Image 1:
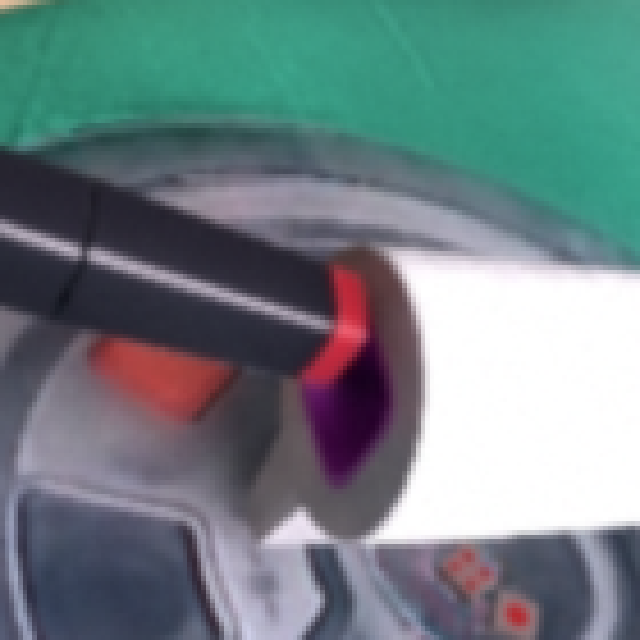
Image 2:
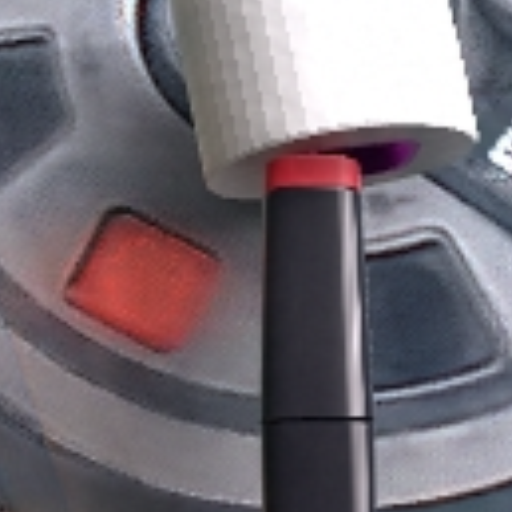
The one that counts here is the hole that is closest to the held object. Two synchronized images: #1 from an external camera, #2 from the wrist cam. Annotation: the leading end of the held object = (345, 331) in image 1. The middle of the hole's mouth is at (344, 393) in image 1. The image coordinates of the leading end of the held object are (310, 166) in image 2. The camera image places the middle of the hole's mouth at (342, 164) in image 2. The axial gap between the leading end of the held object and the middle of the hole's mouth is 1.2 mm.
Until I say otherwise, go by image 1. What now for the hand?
Tilt the held object's tail end 11° toward the bottom of the picture, pivoting on its leading end. Shift the held object 8.0 mm toward the bottom of the picture and 1.7 mm away from the viewer. Then push it straight in.
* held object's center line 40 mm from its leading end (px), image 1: (45, 241)
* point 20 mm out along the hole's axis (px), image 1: (198, 386)
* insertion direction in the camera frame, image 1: [0.91, 0.14, 0.40]
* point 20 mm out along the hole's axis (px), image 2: (367, 292)
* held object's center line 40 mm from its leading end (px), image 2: (316, 445)
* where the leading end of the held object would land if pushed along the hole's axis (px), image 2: (309, 158)
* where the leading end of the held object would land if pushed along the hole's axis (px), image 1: (353, 331)
